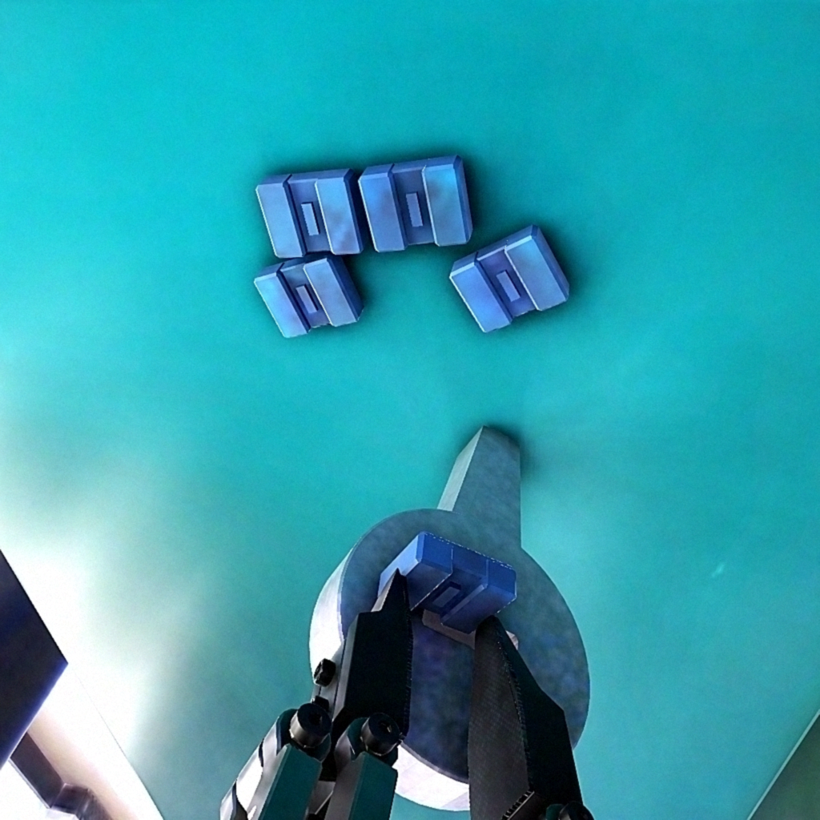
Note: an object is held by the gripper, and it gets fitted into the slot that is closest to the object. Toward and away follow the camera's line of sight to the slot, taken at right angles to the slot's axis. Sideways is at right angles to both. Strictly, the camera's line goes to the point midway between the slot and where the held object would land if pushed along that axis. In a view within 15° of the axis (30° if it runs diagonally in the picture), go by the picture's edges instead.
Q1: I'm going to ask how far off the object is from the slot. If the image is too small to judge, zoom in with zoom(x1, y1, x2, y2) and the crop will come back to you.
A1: zoom(250, 360, 630, 740)
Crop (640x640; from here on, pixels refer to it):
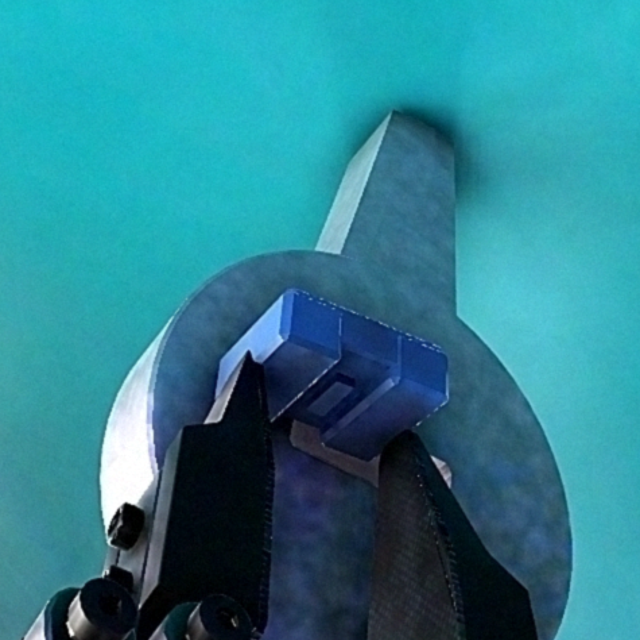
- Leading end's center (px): (294, 410)
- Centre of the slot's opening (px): (372, 455)
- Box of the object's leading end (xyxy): [210, 354, 372, 466]
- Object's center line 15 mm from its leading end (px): (340, 368)
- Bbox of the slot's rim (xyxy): [288, 390, 452, 521]
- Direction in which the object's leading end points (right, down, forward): [-0.47, 0.61, 0.64]
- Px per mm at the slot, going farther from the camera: 4.6
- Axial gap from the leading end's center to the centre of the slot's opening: 1.0 mm
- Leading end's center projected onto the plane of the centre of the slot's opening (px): (291, 413)

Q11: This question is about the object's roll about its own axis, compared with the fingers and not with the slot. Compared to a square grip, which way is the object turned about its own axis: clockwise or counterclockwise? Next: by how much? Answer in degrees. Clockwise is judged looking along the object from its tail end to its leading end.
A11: 7 degrees counterclockwise

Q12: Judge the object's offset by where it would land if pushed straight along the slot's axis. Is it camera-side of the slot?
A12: Yes.

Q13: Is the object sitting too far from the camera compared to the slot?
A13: No

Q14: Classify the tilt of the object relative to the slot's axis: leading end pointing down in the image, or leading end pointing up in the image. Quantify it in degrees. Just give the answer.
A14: 1 degree up

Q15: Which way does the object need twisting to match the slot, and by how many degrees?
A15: Clockwise, 7°
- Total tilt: 1 degree
